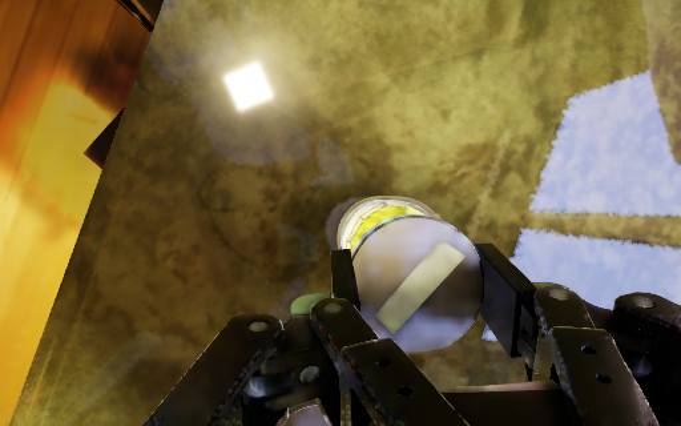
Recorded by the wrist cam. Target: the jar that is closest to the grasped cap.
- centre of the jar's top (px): [401, 255]
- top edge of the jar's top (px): [402, 199]
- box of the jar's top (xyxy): [347, 200, 455, 310]
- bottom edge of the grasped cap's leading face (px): [411, 345]
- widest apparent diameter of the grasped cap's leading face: 132 px
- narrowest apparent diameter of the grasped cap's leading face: 130 px
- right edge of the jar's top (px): [456, 255]
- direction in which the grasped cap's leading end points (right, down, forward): [-0.01, 0.01, 1.00]
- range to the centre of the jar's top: 17.1 cm

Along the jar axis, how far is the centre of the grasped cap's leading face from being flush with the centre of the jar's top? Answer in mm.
Can't tell exactly when looking along the axis: about 0 to 13 mm. A side view would settle it.
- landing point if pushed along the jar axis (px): [408, 277]
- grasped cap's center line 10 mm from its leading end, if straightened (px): [417, 284]
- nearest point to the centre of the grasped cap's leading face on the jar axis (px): [404, 257]

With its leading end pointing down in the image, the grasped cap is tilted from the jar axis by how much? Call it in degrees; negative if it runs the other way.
2

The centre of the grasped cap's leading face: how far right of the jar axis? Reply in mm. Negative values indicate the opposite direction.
2.5

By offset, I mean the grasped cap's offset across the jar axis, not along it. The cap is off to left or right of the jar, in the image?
Right

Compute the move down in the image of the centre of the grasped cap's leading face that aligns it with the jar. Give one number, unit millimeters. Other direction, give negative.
-7.8

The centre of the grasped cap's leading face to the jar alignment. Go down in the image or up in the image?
up
